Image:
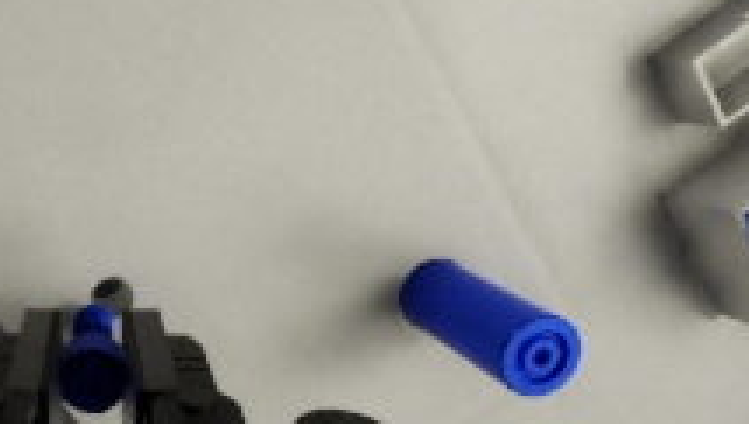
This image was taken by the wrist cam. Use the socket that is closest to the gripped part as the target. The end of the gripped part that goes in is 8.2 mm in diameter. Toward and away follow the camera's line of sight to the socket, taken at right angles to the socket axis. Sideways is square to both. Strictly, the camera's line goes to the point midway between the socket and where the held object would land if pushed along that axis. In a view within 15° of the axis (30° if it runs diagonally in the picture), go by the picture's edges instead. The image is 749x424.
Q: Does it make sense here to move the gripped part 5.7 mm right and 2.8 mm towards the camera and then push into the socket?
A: No. Swing the gripped part's back end 8 degrees right, pivoting on its leading end. Then make that move, and guide it straight in.
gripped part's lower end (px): [93, 322]
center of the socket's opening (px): [112, 298]
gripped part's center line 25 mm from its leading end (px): [92, 373]
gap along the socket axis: 0.7 mm
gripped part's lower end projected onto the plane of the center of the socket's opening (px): [92, 321]
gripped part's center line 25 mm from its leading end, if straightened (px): [111, 369]
